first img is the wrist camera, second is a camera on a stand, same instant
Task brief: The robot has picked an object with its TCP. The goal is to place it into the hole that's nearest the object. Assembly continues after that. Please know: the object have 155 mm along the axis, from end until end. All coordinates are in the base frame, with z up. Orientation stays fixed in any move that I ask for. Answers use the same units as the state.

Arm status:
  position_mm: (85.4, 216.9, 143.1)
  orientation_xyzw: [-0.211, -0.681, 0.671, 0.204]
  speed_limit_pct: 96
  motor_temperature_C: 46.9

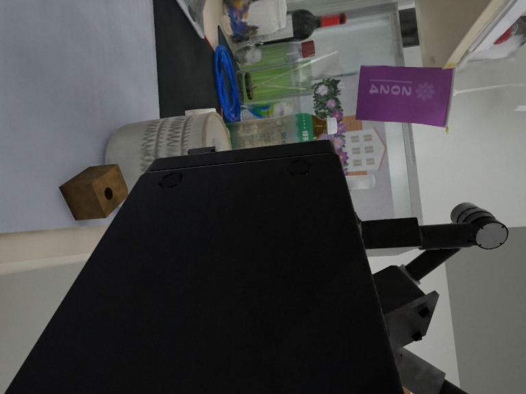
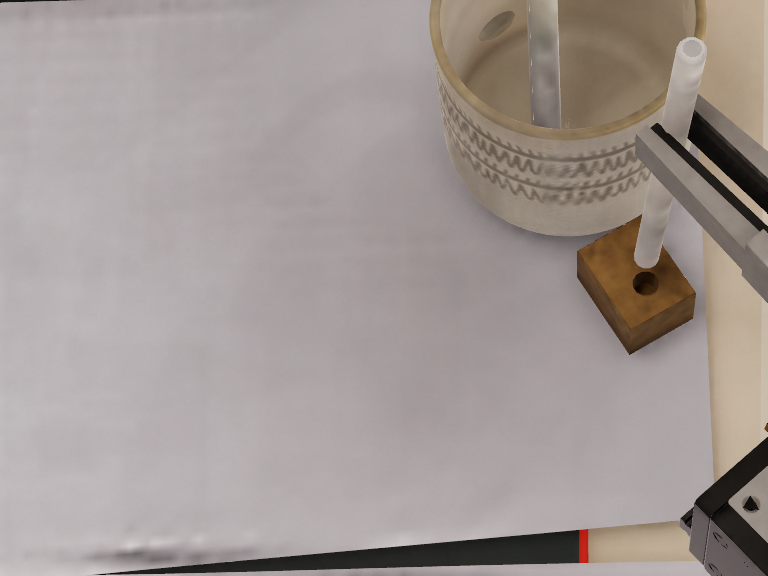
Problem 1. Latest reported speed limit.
96%
